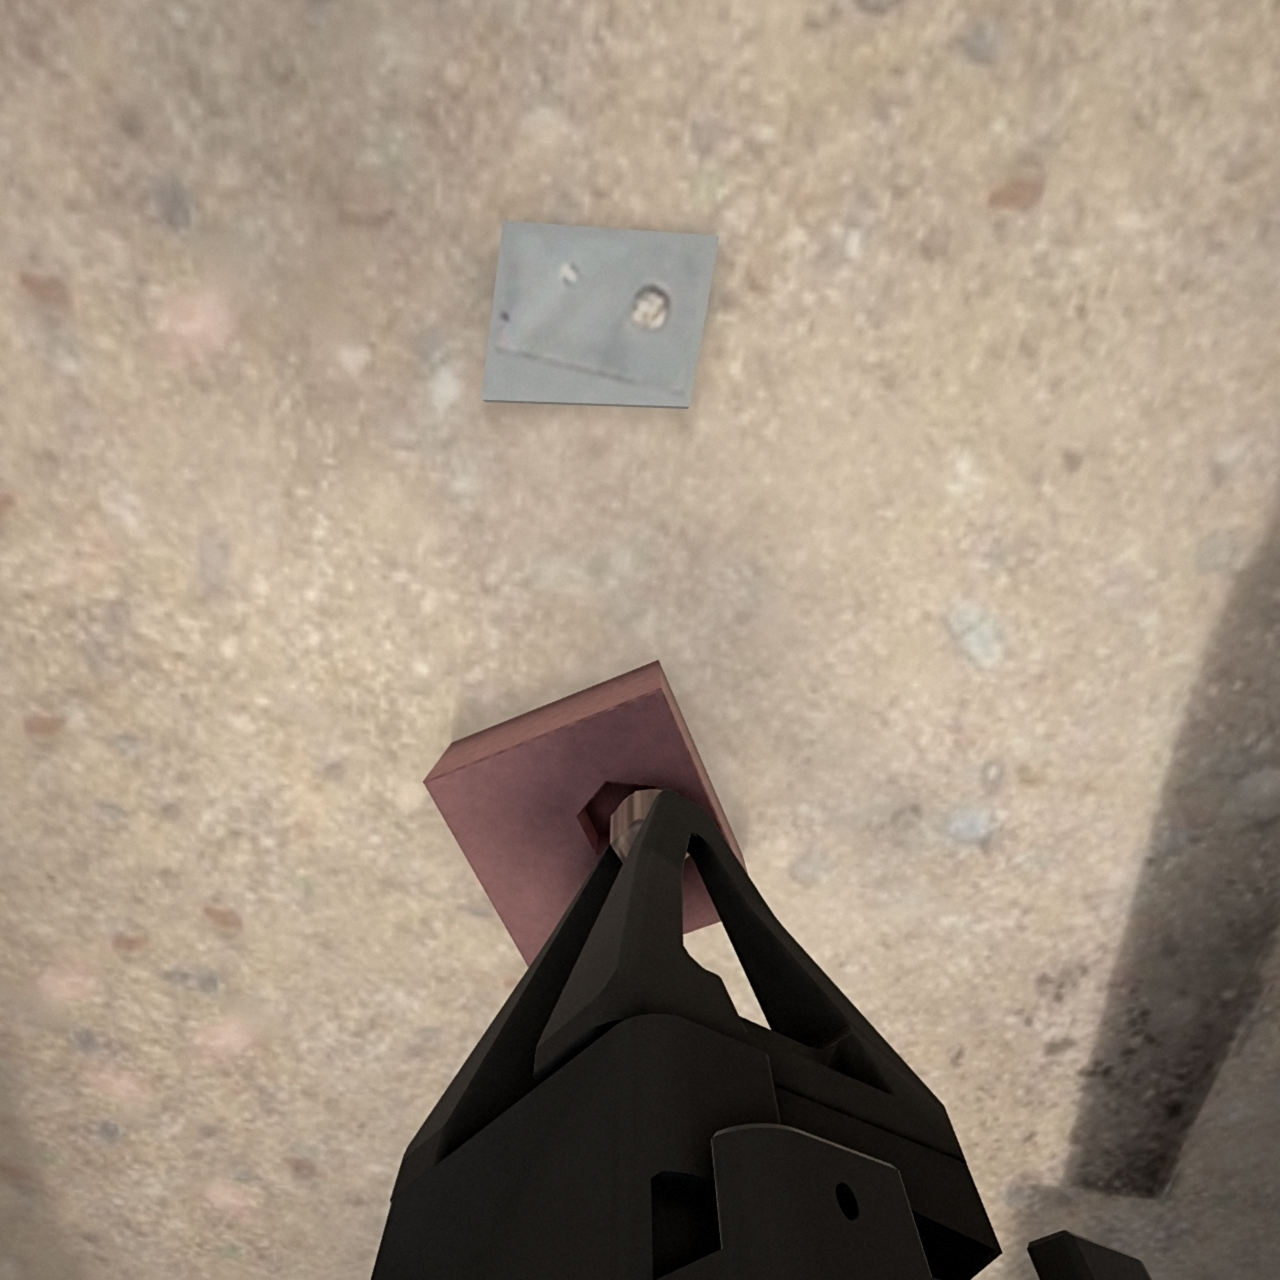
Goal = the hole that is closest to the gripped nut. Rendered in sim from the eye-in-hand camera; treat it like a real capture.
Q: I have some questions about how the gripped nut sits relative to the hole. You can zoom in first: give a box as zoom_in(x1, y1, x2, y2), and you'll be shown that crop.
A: zoom_in(530, 670, 770, 910)
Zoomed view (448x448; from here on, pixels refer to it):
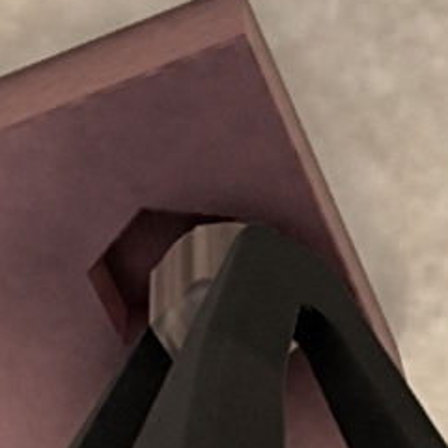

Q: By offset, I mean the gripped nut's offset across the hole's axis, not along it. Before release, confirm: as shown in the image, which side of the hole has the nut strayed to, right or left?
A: Right

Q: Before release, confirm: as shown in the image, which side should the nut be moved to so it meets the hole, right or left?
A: Left

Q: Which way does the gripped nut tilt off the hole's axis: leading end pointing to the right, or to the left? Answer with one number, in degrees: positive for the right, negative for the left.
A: -2

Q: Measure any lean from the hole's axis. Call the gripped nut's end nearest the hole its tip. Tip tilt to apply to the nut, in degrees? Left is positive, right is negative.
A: -2°

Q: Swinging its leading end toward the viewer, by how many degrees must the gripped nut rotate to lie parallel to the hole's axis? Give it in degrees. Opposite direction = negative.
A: -15

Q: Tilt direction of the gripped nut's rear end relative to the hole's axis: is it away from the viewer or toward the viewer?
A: Away

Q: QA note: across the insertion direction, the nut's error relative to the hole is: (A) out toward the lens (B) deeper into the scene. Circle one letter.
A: A

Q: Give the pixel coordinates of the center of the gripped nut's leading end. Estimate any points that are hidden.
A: [226, 269]

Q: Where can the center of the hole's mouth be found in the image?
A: [176, 281]

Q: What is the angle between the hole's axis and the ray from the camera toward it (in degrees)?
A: 32

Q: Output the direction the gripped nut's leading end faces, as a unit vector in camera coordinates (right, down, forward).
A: [-0.03, -0.50, 0.87]

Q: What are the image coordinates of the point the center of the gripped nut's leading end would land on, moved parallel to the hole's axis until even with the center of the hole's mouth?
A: [226, 255]

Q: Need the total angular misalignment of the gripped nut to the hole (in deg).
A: 15

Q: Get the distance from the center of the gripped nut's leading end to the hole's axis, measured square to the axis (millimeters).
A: 8.5
